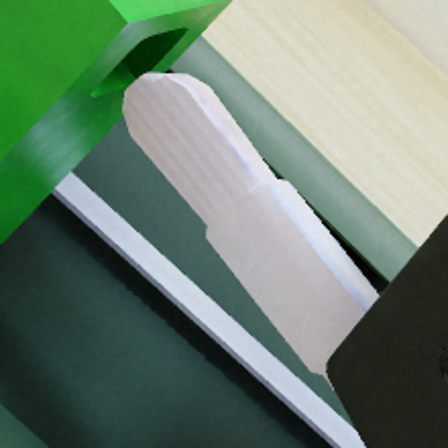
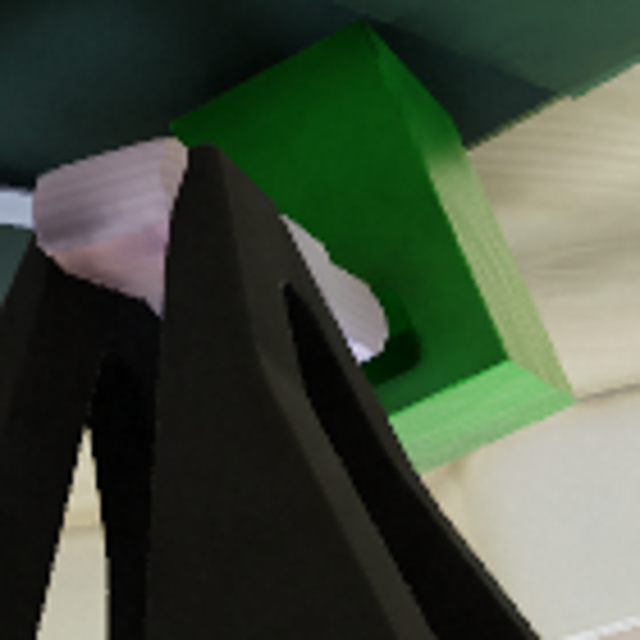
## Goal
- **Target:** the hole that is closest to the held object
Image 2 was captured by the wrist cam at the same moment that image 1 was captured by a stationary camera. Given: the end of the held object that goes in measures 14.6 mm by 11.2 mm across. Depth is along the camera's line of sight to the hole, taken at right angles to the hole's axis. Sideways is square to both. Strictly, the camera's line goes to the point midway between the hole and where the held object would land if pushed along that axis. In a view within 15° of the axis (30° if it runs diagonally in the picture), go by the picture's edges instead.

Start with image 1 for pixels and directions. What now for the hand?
Swing the held object's rear end 3 deg right, pivoting on its leading end. Turn it 13 deg counterclockwise, as seen from its rear end. Move the held object 1 mm right and 2 mm toward the camera. Then guide it straight in.

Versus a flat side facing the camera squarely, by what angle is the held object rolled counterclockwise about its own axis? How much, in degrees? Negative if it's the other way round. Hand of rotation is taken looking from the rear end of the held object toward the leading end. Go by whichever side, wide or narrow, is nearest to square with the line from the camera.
13
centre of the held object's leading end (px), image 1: [148, 82]
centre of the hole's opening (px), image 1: [140, 61]
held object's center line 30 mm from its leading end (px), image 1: [290, 262]
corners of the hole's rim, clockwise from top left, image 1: [142, 37], [194, 24], [138, 83], [84, 100]
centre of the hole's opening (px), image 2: [360, 346]
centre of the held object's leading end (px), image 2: [340, 336]
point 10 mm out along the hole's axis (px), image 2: [334, 333]
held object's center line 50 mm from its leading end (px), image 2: [162, 231]
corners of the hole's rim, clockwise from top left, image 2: [295, 330], [395, 281], [428, 362], [326, 410]
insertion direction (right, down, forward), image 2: [0.34, 0.20, 0.92]
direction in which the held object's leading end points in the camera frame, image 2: [0.35, 0.24, 0.91]
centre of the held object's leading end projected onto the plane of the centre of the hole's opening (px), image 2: [347, 339]
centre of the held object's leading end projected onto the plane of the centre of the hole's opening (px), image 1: [137, 69]

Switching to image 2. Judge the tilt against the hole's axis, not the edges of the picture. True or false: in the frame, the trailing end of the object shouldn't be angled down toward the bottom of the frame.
False

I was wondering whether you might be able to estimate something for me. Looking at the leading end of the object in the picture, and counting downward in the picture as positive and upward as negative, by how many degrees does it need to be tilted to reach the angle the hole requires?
-2°

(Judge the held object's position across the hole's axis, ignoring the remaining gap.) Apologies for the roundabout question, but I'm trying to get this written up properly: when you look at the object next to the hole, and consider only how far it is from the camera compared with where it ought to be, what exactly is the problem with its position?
It's too far from the camera

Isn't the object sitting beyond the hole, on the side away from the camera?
Yes
